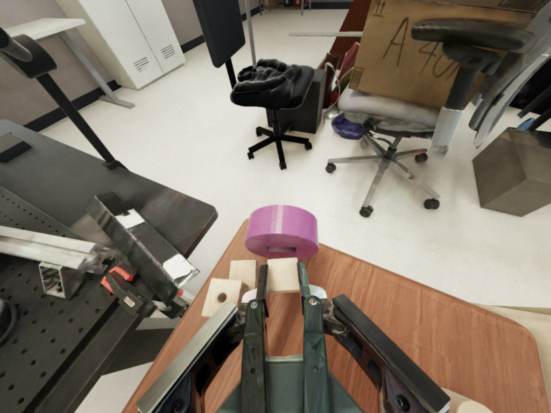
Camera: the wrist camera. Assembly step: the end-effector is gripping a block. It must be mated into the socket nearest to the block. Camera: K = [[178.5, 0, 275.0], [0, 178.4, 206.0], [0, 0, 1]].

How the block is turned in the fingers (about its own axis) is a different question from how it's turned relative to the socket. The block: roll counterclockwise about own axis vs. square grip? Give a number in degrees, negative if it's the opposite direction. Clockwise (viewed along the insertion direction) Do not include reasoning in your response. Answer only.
0

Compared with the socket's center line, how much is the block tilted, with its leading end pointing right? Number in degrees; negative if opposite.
-7

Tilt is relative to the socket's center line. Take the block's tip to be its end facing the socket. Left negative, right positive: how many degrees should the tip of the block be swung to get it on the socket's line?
7°

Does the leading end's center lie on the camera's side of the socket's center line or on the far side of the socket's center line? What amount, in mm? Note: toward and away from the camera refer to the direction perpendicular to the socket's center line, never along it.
Unclear from this view: somewhere between 8.0 mm to the camera's side and 6.0 mm to the far side. A closer look or another angle would help.
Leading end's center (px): (282,260)
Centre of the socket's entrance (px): (281,249)
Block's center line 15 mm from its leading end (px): (283,275)
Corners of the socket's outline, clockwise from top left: (265,245), (296,247), (296,252), (267,251)
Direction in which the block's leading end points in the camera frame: [-0.04, -0.83, 0.55]
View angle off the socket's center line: 71°
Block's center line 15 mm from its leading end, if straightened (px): (281,275)
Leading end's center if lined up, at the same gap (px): (280,260)
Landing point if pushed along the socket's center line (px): (283,248)
